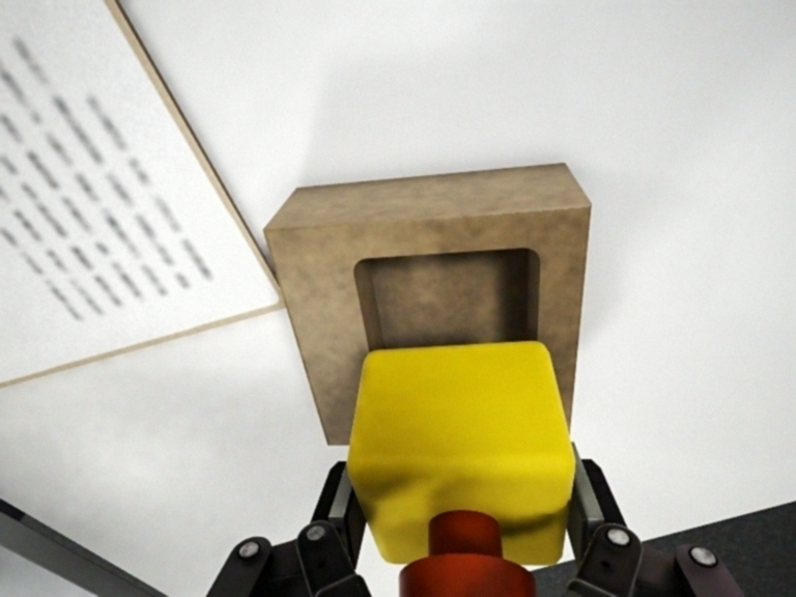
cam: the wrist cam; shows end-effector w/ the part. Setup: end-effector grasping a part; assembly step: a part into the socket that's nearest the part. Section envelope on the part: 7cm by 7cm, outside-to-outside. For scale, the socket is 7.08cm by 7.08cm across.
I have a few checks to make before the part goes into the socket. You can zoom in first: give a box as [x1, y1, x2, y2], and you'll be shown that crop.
[160, 117, 640, 597]
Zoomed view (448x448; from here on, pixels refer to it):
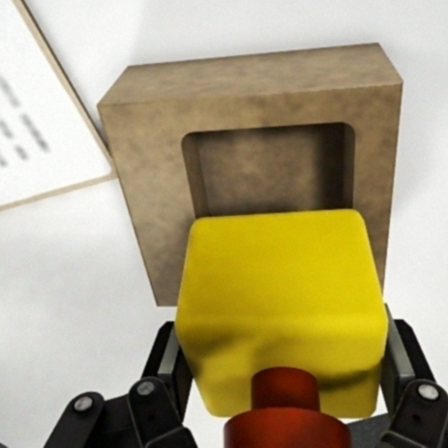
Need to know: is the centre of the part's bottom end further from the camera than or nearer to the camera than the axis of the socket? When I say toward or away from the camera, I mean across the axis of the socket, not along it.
further
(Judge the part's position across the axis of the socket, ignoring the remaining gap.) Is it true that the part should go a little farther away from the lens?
No
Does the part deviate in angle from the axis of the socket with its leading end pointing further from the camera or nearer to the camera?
nearer
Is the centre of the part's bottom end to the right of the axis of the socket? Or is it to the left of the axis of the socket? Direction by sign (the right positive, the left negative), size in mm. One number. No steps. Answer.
4
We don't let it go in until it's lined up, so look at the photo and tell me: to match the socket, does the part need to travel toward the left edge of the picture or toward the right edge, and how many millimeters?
Toward the left edge, 4 mm
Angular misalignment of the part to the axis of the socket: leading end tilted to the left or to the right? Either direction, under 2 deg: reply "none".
none
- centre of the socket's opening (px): [270, 198]
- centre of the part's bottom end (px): [279, 261]
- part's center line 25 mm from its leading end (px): [281, 309]
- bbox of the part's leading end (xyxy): [195, 205, 356, 305]
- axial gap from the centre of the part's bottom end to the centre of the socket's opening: 10 mm
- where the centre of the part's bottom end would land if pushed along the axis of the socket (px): [279, 246]
